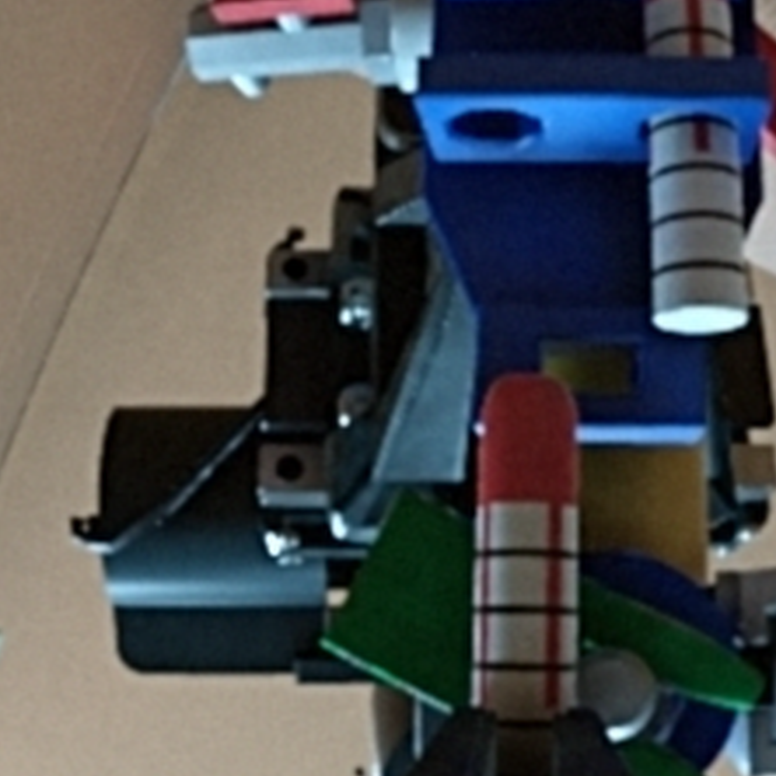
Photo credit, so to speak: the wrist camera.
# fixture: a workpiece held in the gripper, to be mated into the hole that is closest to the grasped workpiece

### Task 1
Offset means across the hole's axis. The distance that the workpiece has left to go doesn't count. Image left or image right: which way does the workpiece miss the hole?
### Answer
Image right
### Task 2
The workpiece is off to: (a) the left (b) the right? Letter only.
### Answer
b
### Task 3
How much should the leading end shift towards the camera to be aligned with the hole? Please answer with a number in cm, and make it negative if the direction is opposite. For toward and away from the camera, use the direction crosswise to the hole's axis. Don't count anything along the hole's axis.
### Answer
-0.45
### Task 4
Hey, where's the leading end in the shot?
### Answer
(529, 381)
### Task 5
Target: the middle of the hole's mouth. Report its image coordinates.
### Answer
(496, 128)
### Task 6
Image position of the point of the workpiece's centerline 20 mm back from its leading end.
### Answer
(526, 596)
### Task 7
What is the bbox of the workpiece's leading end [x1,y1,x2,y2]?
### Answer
[488, 371, 571, 391]
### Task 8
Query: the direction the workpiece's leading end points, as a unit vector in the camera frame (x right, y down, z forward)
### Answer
[0.02, -0.97, 0.26]
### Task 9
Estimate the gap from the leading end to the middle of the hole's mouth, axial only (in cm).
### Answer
2.72
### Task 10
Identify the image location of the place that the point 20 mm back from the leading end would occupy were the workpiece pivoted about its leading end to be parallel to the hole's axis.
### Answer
(526, 596)
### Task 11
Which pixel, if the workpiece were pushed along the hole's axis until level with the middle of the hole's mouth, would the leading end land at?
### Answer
(532, 112)
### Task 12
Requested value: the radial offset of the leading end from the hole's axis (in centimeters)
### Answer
0.58
